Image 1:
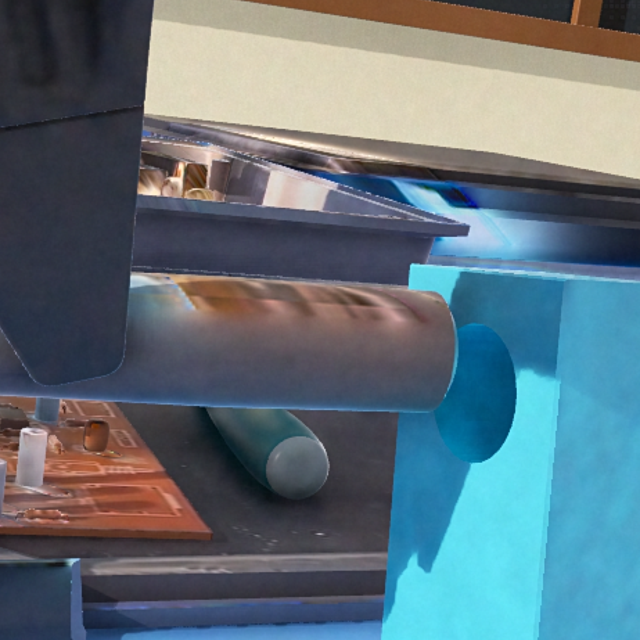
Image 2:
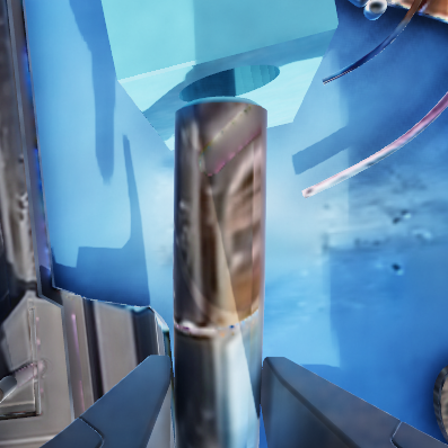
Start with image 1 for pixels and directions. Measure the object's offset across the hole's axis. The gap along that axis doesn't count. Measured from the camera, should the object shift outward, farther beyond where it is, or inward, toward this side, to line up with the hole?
Inward
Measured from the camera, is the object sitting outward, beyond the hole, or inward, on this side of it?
Outward
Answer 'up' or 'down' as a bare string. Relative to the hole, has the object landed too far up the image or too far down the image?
up
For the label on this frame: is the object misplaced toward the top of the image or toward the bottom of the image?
Top
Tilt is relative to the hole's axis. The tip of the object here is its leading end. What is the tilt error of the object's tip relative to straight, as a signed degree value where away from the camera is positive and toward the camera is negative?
-12°
